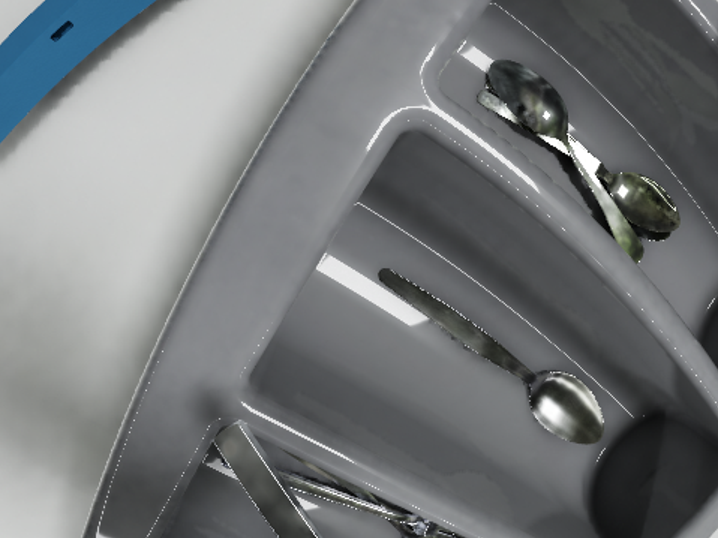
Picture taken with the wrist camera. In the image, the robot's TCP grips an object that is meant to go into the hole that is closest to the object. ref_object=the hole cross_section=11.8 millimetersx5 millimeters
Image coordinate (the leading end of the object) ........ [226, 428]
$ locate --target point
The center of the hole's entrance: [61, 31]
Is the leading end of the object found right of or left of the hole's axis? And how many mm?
Left, 9.3 mm
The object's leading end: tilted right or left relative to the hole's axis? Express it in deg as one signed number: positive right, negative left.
-6
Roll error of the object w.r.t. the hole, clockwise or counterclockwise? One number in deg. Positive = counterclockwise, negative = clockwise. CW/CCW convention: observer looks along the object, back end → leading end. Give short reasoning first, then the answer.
Across its leading end, its midline runs from [212, 437] to [240, 418]
Matched to the hole, that would run from [212, 437] to [240, 419]
So it's rolled about 1° clockwise
So: -1
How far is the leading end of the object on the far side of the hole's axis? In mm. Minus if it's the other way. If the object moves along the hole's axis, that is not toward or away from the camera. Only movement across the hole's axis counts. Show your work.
Leading end at [226, 428], hole at [61, 31]
Gap along the axis ≈ 196.9 mm
Pushed straight in, it lands at [47, 48]
Its miss has a component of 8.9 px farther from the camera
Scale that way ≈ 1.63 px/mm
Offset = 8.9 / 1.63 = 5.5 mm
So: 5.5
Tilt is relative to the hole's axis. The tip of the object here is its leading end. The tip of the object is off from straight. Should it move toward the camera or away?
away
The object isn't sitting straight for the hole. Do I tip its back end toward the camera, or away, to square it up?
Toward
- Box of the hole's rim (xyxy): [49, 19, 74, 42]
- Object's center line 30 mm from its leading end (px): [287, 514]
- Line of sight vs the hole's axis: 30°
